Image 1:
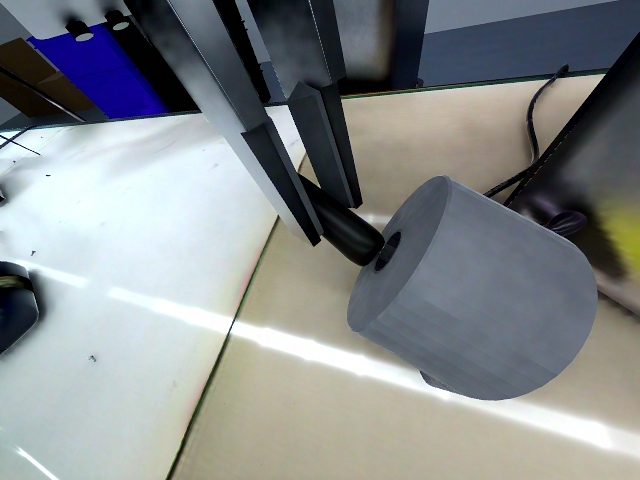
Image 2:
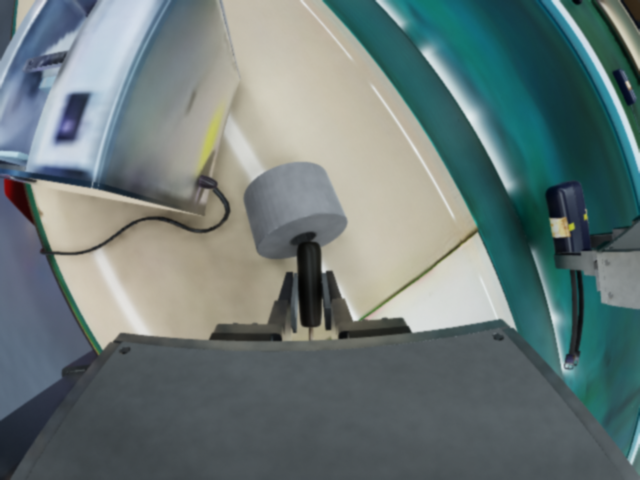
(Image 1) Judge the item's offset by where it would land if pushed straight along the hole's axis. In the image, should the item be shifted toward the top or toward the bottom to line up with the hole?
Toward the top
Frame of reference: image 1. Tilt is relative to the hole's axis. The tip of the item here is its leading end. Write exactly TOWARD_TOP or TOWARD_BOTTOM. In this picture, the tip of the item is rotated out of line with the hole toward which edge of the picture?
TOWARD_BOTTOM
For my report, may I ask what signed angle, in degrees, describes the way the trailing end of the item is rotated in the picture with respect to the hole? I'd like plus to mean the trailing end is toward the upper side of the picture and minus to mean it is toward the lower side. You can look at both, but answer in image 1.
+9.7°
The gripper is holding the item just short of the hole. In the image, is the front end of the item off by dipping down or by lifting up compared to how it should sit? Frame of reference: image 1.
down
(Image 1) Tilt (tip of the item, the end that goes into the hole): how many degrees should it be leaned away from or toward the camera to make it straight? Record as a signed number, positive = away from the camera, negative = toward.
19.3°
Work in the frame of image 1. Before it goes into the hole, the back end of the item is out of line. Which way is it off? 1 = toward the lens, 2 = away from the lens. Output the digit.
2
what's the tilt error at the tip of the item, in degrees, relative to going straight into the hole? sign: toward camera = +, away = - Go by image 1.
+19.3°
